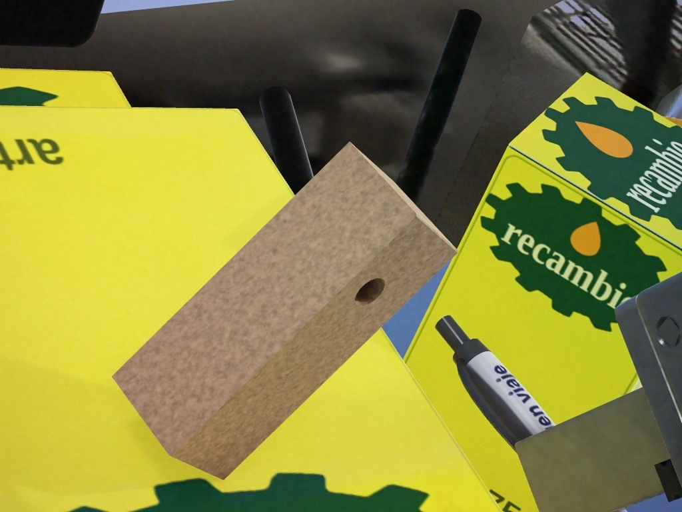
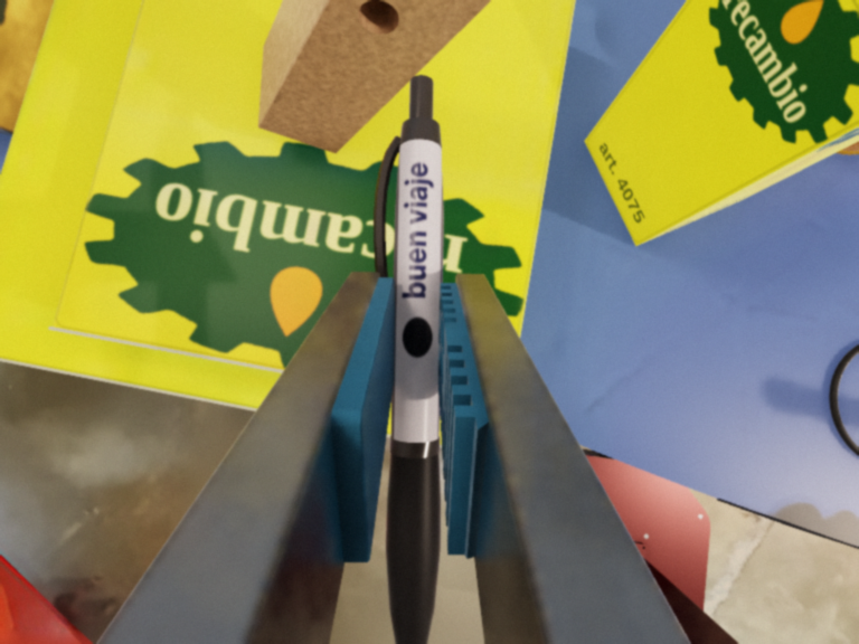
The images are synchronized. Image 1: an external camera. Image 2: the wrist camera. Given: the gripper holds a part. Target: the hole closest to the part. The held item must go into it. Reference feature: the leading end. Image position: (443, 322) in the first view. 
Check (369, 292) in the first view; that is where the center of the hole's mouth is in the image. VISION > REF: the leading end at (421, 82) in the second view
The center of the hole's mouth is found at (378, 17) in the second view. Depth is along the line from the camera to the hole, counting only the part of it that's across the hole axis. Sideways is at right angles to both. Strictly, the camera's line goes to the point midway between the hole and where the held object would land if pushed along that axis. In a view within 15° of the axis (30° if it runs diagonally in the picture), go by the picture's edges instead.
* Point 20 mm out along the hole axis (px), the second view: (375, 99)
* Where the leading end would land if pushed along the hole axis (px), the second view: (423, 8)
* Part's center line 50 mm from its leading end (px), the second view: (417, 309)
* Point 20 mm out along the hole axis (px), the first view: (415, 343)
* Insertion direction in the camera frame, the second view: [0.02, -1.00, 0.09]
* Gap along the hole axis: 0.0175 m
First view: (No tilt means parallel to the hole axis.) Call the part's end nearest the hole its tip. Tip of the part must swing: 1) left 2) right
1
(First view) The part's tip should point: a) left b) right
a
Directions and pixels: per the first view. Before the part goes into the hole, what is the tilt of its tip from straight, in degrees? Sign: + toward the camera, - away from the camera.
+2°
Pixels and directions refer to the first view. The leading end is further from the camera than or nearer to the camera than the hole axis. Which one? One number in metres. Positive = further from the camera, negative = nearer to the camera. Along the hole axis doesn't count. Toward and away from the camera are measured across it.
0.0060
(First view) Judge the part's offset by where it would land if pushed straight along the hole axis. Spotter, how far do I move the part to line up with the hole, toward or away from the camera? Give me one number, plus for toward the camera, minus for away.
+6.0 mm
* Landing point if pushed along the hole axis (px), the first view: (403, 277)
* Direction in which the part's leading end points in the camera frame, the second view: [0.02, -1.00, 0.04]
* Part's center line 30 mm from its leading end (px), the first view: (513, 407)
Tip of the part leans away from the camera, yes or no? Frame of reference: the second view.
No
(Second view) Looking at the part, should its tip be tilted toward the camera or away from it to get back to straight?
away
